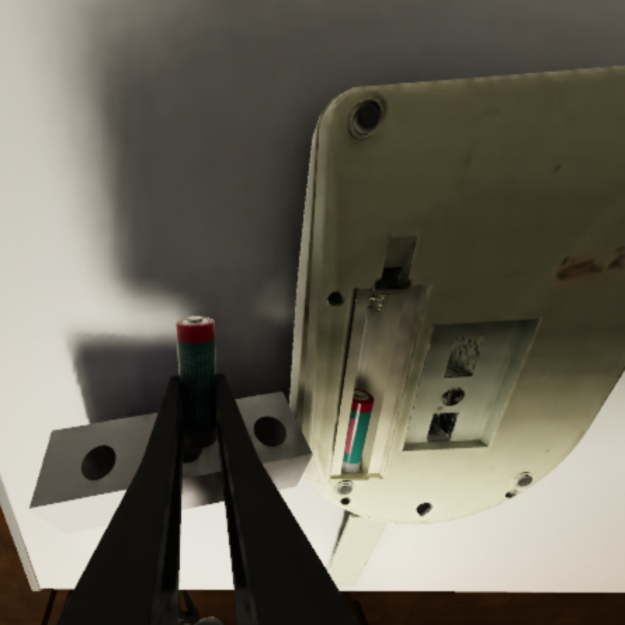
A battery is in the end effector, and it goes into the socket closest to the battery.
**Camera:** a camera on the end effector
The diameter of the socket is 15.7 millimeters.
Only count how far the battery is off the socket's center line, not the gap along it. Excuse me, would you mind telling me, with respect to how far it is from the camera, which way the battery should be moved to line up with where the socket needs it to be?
Farther from the camera

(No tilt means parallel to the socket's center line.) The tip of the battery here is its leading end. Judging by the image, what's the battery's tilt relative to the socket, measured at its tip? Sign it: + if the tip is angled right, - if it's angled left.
-4°

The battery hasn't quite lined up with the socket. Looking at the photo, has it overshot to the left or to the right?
It has overshot to the right.

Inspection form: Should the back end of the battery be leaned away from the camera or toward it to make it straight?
The back end should be leaned 24° toward the camera.

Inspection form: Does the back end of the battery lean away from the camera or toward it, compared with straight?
The back end leans 24° away from the camera.

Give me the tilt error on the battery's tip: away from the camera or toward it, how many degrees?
Toward the camera, 24°
